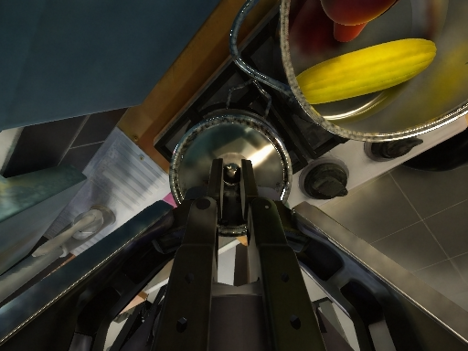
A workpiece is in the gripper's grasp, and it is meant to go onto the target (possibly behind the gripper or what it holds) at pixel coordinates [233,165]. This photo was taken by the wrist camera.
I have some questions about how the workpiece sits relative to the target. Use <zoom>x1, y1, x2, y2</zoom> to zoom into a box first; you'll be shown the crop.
<zoom>110, 60, 310, 260</zoom>
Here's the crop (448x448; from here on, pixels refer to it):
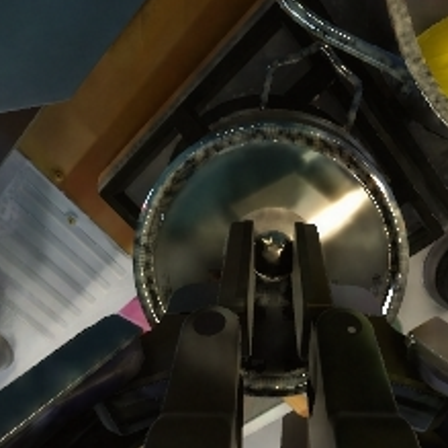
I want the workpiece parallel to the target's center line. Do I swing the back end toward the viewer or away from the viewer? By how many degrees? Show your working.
Leading end at [271, 257]
10 mm back along its center line: [271, 256]
If it were straight, that would be at [268, 269]
The difference has a component of 11.9 px toward the viewer
At about 2.66 px/mm, that's 11.9 / 2.66 = 4.5 mm
Its back end leans asin(4.5 / 10) = 27° that way, so its leading end points away from the viewer
Answer: Away, 27 degrees
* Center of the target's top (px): [278, 236]
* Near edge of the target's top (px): [312, 113]
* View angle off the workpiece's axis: 2 degrees
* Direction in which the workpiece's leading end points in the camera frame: [-0.03, 0.04, 1.00]
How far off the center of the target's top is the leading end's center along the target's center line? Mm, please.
Hard to tell at this size: roughly 12 to 27 mm. A closer look would settle it.
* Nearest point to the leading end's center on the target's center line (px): [272, 258]
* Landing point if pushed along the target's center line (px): [277, 236]
